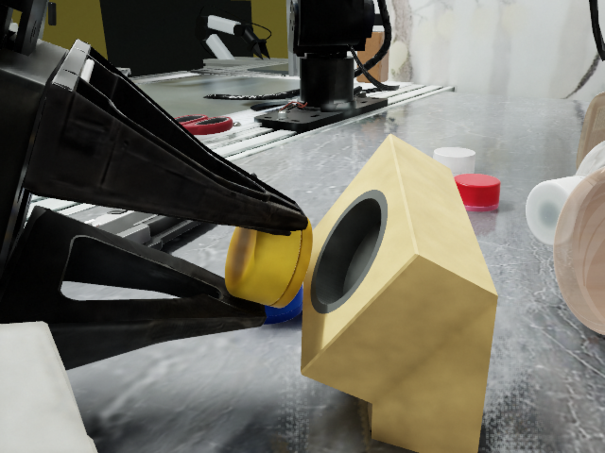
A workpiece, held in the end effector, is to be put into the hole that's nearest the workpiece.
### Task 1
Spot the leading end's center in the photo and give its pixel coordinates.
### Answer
(290, 260)
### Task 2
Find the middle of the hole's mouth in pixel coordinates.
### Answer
(346, 250)
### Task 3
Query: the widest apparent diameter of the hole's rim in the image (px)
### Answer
116 px
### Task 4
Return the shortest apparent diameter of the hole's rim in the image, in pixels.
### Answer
45 px
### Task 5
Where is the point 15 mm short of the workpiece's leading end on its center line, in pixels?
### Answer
(245, 248)
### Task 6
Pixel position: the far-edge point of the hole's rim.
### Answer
(327, 242)
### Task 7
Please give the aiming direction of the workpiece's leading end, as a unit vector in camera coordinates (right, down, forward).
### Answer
[0.88, 0.27, 0.38]
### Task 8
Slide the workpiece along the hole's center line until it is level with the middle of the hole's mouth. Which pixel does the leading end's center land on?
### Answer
(311, 271)
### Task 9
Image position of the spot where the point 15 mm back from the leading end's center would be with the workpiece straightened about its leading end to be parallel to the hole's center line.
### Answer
(247, 240)
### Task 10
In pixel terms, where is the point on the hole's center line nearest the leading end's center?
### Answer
(322, 238)
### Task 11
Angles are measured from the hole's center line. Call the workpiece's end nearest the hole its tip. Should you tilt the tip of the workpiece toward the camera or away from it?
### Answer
toward
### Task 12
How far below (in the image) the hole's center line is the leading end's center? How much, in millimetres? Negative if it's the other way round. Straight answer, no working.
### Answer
10.2
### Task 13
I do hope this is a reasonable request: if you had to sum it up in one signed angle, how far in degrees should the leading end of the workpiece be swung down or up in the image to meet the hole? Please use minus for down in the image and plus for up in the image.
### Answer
-9.0°
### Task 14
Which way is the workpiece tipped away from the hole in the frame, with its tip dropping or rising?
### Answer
rising
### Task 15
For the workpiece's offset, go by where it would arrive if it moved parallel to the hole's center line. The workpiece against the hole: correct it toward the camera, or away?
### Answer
toward the camera
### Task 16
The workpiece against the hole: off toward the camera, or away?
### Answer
away
